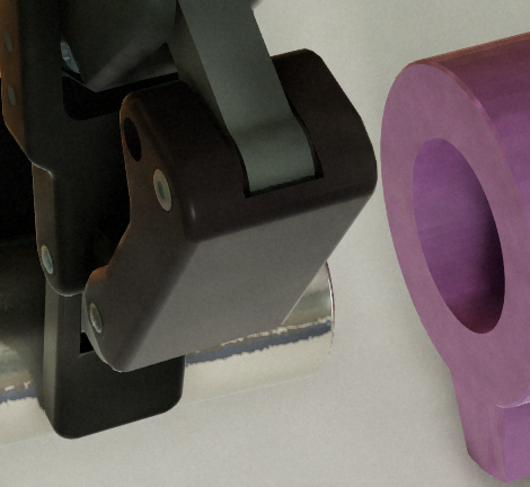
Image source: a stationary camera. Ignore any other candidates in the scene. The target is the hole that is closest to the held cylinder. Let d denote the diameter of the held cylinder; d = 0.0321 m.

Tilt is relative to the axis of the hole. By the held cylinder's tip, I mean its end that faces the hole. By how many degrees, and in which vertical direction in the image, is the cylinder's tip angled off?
3° down
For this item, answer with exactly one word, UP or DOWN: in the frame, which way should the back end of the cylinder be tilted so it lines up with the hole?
DOWN
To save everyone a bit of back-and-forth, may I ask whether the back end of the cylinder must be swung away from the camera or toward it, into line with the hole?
Away
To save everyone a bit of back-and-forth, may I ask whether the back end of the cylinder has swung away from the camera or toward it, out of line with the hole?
Toward
